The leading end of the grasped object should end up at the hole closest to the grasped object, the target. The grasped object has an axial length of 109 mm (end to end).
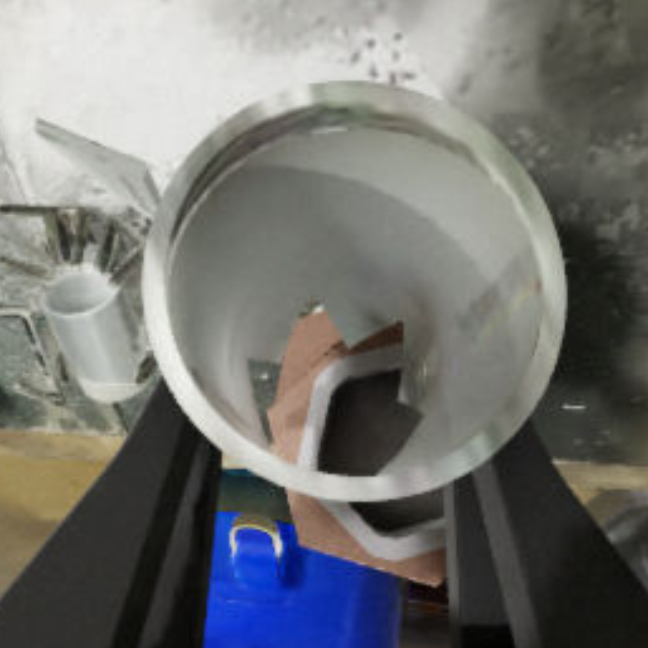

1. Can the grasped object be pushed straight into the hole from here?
No. Swing the grasped object's back end 4° toward the bottom of the picture, pivoting on its leading end. Shift the grasped object 17.4 mm right and 7.5 mm toward the bottom of the picture. Then push it straight in.
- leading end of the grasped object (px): (329, 417)
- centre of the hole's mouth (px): (399, 448)
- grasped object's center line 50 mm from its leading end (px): (333, 385)
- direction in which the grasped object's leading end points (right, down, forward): [0.07, 0.17, 0.98]
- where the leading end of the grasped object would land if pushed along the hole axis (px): (328, 418)
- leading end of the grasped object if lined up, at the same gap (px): (402, 448)
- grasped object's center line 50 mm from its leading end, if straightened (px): (337, 403)
